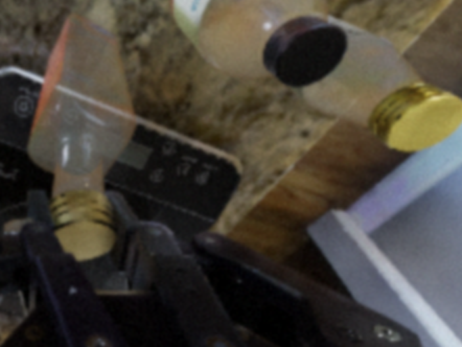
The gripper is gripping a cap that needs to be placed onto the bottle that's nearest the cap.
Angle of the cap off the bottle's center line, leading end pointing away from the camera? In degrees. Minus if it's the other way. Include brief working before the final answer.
Leading end at (76, 212)
10 mm back along its center line: (79, 230)
If it were straight, that would be at (76, 226)
The difference has a component of 3.5 px away from the camera
At about 1.71 px/mm, that's 3.5 / 1.71 = 2.0 mm
Its back end leans asin(2.0 / 10) = 12° that way, so its leading end points towards the camera
So: -12
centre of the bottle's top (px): (77, 206)
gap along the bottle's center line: 6.4 mm
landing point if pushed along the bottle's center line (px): (76, 203)
